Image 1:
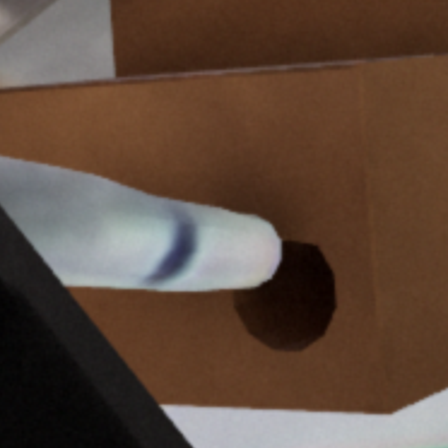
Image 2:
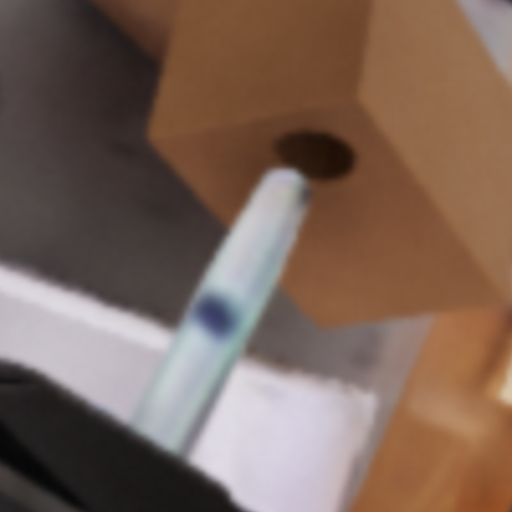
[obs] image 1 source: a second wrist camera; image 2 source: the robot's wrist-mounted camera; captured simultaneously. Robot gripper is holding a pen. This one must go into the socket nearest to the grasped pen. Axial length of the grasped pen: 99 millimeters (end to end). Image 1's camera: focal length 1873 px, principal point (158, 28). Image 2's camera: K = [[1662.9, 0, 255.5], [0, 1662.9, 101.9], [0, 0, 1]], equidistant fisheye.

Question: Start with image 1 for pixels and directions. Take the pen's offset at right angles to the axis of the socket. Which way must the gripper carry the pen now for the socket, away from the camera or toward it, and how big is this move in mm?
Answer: Toward the camera, 0.9 mm.
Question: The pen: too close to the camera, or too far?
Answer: Too far
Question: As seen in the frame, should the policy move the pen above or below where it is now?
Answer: Below
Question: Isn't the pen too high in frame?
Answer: Yes
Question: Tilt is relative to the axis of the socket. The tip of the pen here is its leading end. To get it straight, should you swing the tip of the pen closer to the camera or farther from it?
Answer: closer
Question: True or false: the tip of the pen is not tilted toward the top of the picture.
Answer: True
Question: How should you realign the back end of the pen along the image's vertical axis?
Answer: Tilt it down
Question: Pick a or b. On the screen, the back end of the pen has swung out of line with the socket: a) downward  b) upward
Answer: b
